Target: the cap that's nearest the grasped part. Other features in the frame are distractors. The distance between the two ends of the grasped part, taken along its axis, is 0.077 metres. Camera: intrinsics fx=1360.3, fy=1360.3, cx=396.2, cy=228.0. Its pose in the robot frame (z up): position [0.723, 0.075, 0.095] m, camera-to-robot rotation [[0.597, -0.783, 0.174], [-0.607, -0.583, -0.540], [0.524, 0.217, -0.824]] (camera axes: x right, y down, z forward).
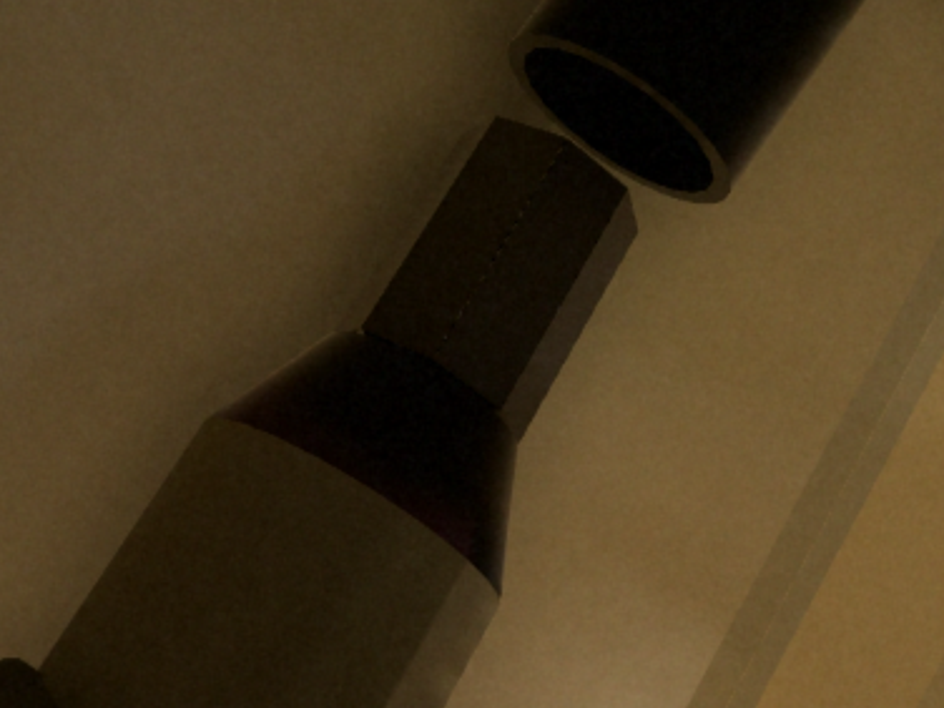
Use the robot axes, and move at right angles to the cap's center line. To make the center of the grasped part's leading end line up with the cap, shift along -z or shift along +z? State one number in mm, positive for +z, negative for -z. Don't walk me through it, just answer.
+4.6
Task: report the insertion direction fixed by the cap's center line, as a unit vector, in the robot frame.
[1.00, 0.00, -0.01]
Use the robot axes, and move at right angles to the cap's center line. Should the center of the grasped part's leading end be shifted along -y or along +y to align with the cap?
+y
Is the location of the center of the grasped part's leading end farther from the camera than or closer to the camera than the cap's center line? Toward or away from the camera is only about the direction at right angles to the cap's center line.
Farther
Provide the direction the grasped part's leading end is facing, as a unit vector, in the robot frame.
[0.98, -0.05, -0.20]
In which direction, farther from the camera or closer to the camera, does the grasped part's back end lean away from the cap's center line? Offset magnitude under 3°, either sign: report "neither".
Closer
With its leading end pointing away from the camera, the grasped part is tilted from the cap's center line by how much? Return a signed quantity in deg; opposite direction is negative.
+11
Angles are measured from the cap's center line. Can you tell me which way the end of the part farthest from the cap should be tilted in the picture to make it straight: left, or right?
Left
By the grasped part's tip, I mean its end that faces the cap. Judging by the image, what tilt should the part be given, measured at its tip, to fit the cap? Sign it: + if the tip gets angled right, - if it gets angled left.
5°
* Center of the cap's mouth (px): [616, 121]
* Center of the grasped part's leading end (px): [549, 182]
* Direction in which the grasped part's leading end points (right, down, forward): [0.51, -0.78, 0.36]
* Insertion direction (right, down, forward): [0.59, -0.78, 0.18]
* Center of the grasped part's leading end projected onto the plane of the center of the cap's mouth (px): [590, 126]
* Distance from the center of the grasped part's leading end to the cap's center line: 4.9 mm
